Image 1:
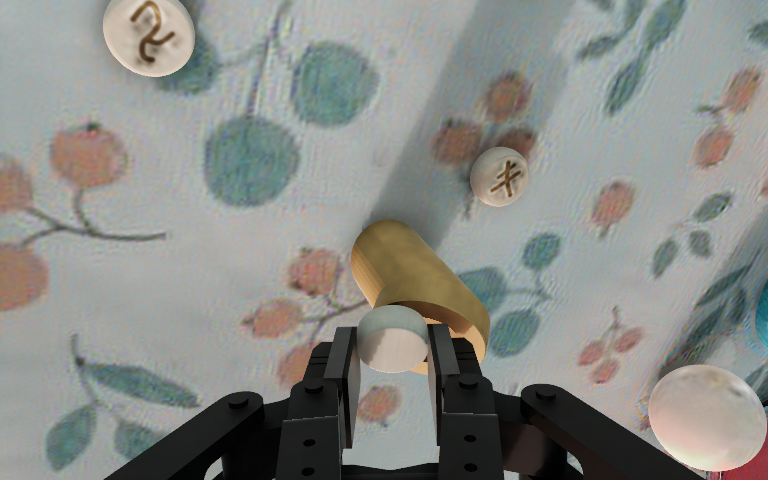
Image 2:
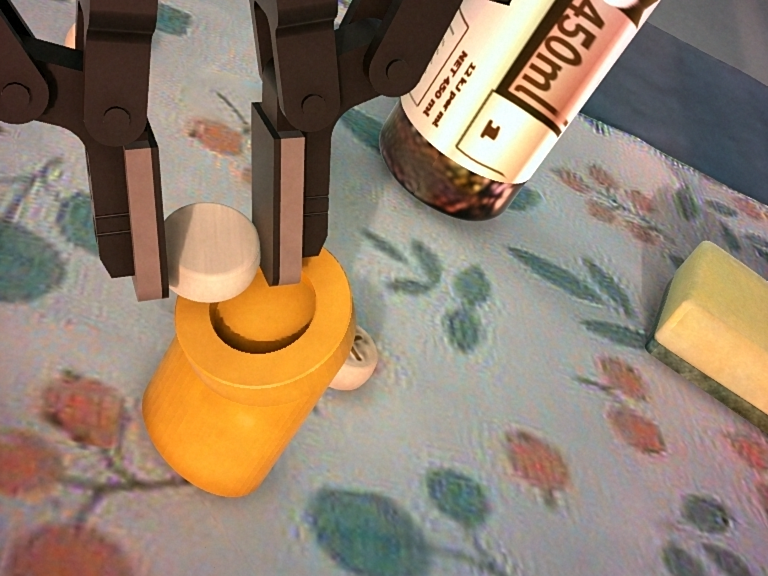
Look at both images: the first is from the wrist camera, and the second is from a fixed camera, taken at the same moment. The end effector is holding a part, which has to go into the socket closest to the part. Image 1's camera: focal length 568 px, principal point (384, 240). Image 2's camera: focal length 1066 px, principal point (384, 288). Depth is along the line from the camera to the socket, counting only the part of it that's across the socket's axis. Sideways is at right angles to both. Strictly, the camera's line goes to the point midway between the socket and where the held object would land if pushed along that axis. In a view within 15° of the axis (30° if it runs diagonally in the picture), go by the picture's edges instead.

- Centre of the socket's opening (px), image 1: (425, 340)
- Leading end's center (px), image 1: (392, 328)
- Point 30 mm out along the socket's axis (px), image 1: (405, 416)
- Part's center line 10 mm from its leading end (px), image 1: (393, 351)
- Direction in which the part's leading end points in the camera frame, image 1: [-0.01, -0.62, 0.78]
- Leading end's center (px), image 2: (207, 265)
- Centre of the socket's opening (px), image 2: (262, 305)
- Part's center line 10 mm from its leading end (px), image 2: (209, 238)
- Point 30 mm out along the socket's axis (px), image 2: (239, 238)
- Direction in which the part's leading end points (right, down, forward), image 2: [-0.18, 0.60, 0.78]
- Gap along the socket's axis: 0.0056 m
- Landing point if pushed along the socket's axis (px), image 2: (212, 276)
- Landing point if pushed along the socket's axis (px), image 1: (396, 315)
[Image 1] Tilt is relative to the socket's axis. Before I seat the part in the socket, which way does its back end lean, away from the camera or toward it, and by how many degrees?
Toward the camera, by 7 degrees.
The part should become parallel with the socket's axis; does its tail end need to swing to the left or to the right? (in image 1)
Left
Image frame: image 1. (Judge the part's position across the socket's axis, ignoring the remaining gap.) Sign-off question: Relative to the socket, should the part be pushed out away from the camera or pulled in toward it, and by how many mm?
Out away from the camera, 9.1 mm
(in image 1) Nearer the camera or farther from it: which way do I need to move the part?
Farther from it.
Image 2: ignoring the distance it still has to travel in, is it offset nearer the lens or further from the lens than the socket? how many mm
further from the lens, 12.4 mm
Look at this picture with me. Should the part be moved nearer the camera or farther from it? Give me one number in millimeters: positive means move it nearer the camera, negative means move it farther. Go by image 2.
+12.4 mm
